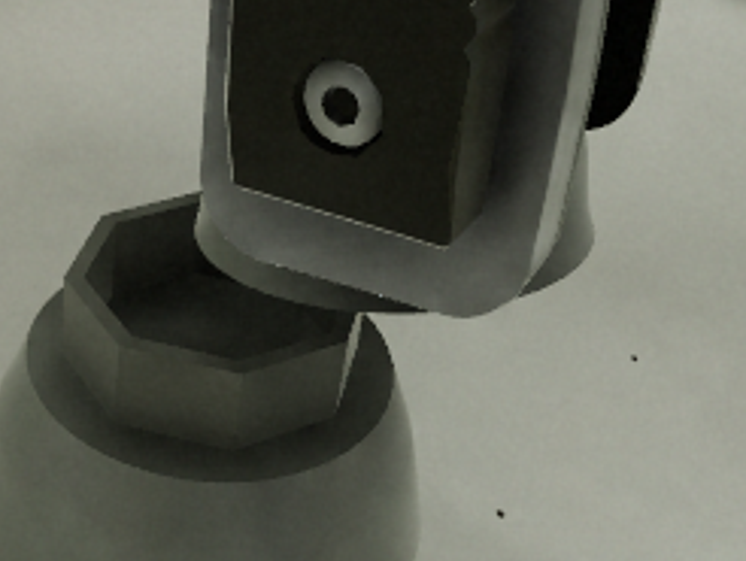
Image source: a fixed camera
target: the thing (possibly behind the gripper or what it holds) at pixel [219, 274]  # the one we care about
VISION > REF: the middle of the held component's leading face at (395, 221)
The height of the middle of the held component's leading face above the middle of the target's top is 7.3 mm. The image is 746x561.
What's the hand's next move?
Swing the held component's rear end 8° right and 9° towards the camera, pivoting on its bottom. Move the held component 12.7 mm left. Then guide it straight on.
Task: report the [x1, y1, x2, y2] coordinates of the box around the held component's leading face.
[195, 149, 594, 313]
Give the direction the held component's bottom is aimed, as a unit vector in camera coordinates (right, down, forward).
[0.05, 0.91, 0.42]
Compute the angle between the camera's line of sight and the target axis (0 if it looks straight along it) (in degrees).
55
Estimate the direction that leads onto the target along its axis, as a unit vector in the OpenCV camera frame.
[-0.06, 0.82, 0.57]
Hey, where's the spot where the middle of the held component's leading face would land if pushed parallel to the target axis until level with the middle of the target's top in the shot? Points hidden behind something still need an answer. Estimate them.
(381, 299)
